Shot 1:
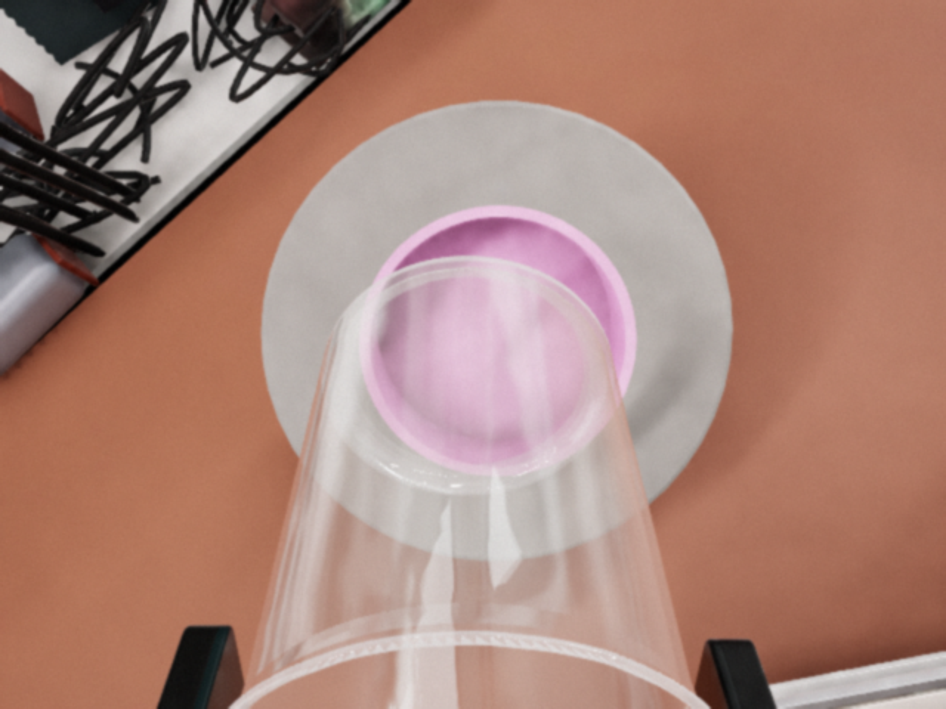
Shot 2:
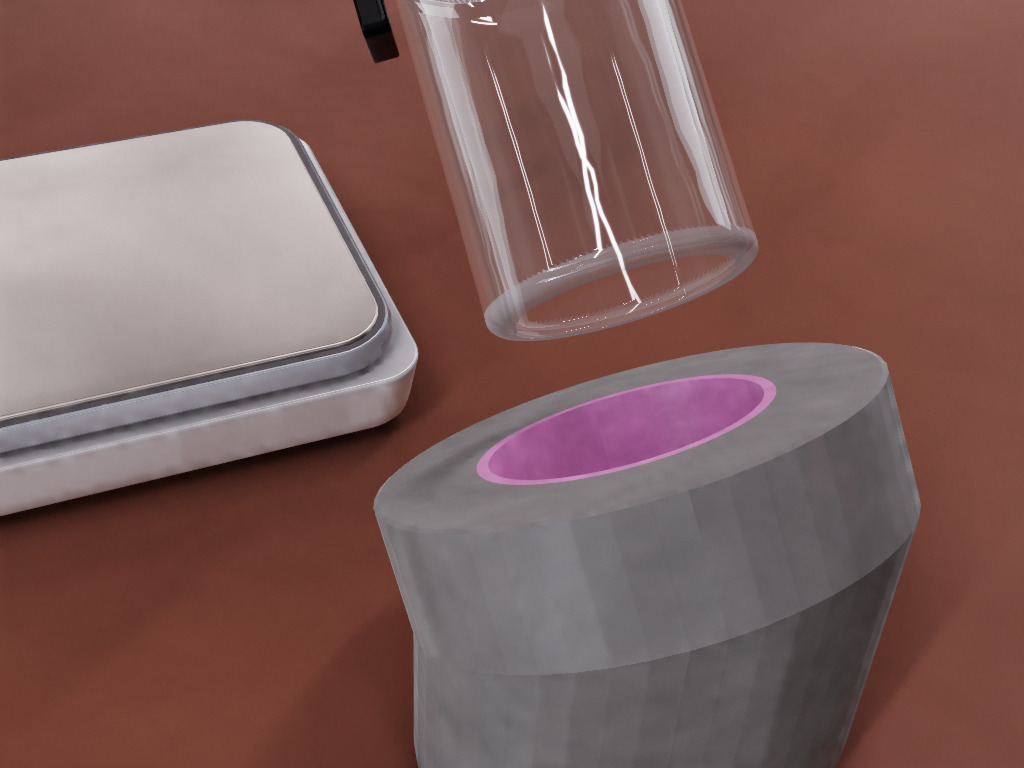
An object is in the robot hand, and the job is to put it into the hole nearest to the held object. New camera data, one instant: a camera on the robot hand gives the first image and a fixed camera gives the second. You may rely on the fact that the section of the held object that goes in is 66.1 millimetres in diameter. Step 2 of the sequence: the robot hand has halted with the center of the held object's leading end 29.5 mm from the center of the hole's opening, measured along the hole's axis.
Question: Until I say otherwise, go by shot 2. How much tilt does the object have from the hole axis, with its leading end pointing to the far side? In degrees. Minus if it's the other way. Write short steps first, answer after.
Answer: If it were straight, the object would be seen about 81° from end-on
It's seen about 102° from end-on
Its back end leans 102 - 81 = 21° to the far side, so its leading end points to the near side
Final answer: -21

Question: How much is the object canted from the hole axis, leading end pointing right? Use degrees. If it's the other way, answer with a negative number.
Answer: +1

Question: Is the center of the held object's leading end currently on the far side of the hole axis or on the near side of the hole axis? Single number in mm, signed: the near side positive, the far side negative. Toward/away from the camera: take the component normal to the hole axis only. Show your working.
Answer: Shot 2: leading end at (625, 297), hole at (624, 426)
Shot 1: leading end at (468, 377), hole at (498, 346)
Let g be the gap along the axis, d the offset away from shot 2's camera, and s the offset to the right in shot 2
s ≈ 8.3 mm
In shot 2 it looks 28.9 mm out along the axis: 0.97 g + 0.24 d = 28.9
In shot 1 it looks 5.6 mm out along the axis: 0.23 g + 0.93 d - 0.3 s = 5.6
Solving: g = 29.4 mm, d = 1.4 mm
Final answer: -1.4
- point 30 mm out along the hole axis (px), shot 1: (504, 375)
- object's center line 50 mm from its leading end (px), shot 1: (468, 540)
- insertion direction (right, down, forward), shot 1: [-0.02, -0.23, 0.97]
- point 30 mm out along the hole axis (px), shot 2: (590, 306)
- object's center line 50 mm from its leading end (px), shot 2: (567, 102)
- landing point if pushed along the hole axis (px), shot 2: (657, 415)
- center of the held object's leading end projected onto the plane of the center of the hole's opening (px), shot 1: (466, 348)
